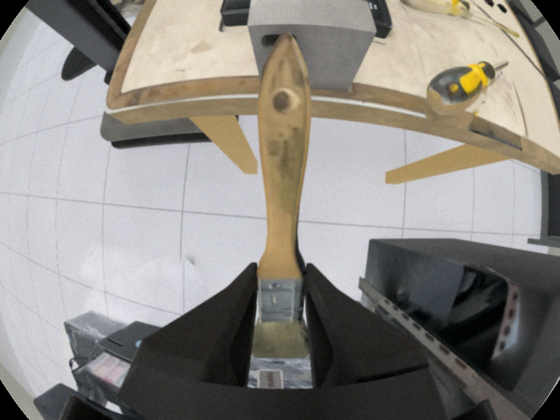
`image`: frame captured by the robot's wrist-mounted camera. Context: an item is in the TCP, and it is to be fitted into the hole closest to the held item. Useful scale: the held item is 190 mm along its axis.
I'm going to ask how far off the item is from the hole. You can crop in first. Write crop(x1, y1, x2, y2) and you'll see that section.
crop(230, 0, 400, 170)
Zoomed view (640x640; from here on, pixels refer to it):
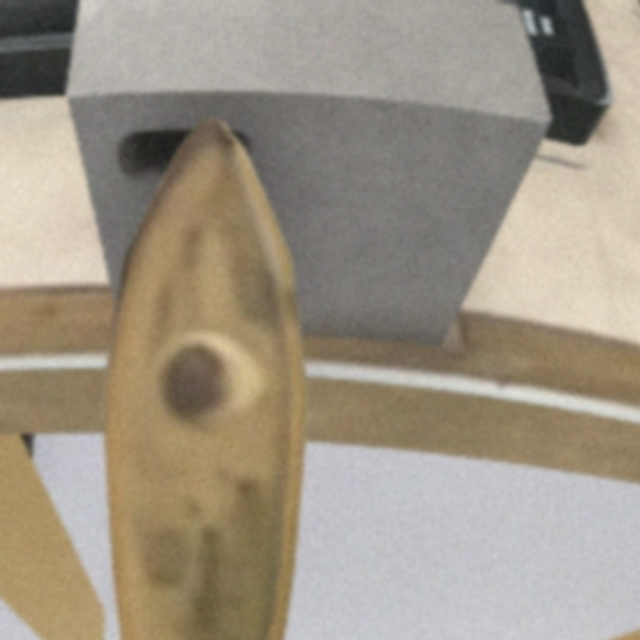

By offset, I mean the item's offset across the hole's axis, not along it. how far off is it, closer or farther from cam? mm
closer, 8 mm

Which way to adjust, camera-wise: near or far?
Far.

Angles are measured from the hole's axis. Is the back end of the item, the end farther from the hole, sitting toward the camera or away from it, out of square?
Away from it
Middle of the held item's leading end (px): [210, 125]
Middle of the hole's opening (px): [184, 155]
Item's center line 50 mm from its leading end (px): [205, 535]
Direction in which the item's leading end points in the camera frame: [0.01, -0.95, -0.31]
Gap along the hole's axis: 2 mm
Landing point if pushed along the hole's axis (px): [210, 113]
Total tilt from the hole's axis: 18°
